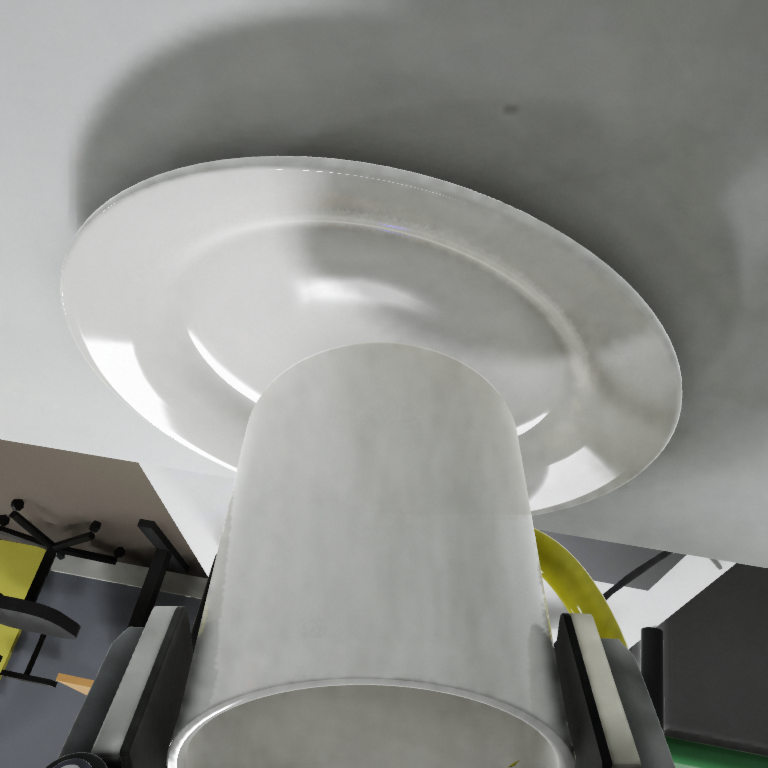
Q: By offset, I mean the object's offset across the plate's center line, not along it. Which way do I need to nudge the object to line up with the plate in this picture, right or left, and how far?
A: Left, 9.5 mm
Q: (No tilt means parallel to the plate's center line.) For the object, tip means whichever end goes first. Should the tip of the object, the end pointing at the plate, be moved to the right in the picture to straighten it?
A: Yes
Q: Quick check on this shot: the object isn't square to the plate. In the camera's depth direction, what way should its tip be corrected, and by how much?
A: Toward the camera, 20°
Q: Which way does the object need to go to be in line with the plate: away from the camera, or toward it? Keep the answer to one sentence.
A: It needs to go away from the camera.
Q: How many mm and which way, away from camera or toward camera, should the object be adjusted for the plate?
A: 1.7 mm away from the camera.
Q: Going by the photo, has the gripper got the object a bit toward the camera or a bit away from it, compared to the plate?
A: A bit toward the camera, 1.7 mm.
